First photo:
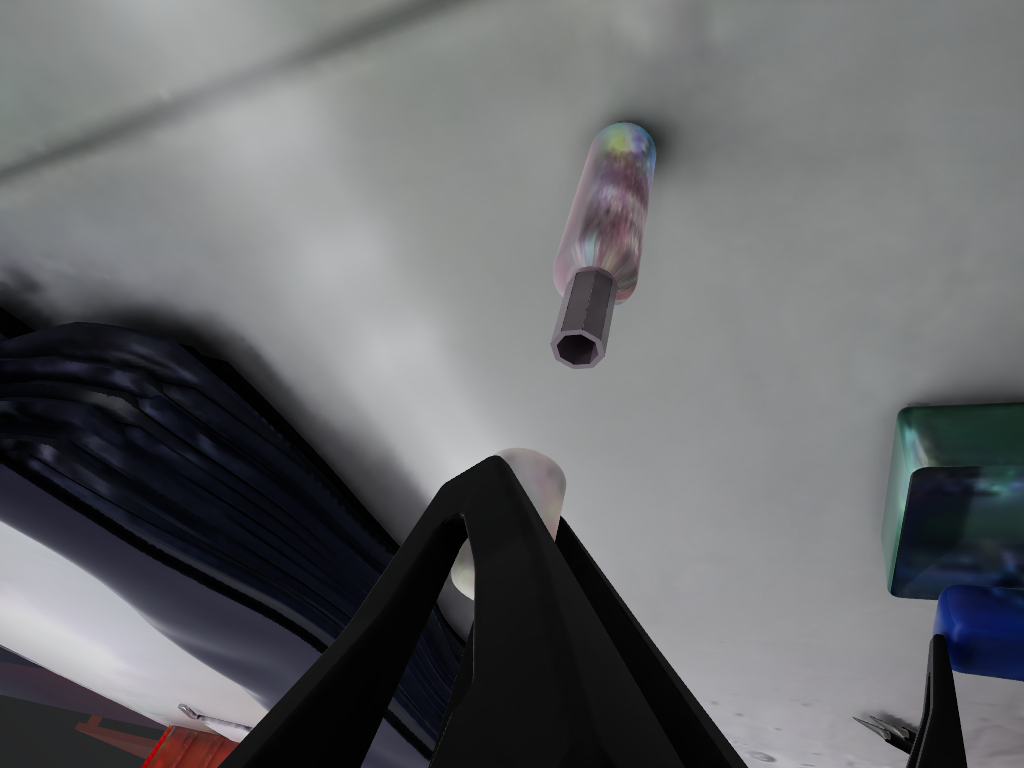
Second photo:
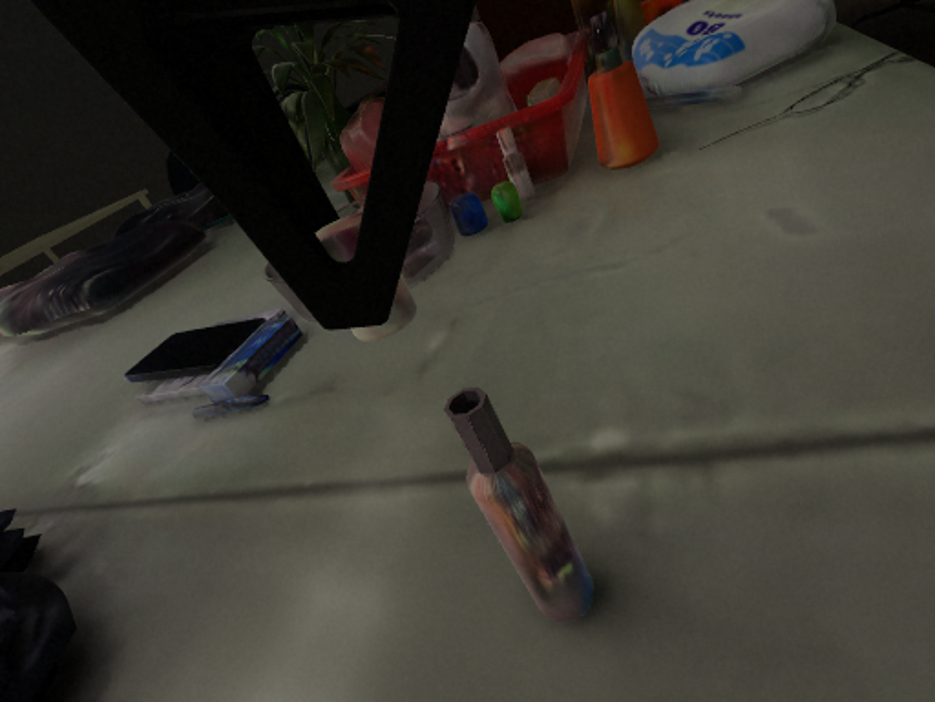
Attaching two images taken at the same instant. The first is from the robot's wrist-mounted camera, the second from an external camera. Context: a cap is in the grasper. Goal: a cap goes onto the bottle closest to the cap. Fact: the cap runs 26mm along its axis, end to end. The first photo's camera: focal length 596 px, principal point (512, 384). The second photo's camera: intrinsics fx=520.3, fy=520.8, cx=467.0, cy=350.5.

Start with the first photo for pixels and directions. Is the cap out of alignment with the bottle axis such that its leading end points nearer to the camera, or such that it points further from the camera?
Further

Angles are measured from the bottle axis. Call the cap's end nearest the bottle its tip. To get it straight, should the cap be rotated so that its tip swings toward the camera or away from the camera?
Toward the camera

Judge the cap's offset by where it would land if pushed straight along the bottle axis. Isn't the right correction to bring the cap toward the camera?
Yes

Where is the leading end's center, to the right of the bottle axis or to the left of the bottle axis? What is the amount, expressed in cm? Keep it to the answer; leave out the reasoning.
Left, 0.42 cm

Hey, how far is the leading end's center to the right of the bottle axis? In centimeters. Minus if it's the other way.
-0.42

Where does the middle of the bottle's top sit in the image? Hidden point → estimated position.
(577, 349)

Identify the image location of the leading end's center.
(526, 472)

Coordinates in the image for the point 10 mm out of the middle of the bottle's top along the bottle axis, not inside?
(570, 380)

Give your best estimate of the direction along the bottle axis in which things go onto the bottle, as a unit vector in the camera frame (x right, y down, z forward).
[0.23, -0.71, 0.67]

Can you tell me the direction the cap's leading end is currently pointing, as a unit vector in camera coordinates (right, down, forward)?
[0.23, -0.67, 0.71]

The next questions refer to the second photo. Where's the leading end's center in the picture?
(387, 323)

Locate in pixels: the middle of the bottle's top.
(464, 402)

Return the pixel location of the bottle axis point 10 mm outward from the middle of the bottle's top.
(450, 375)

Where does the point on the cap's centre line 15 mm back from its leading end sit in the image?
(360, 269)

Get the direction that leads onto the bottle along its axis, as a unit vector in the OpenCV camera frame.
[0.38, 0.77, 0.51]

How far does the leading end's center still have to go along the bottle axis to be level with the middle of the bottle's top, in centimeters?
3.16 cm

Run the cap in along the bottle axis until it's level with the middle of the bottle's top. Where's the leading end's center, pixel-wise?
(439, 415)

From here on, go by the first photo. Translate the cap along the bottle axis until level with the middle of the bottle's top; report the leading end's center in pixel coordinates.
(554, 365)
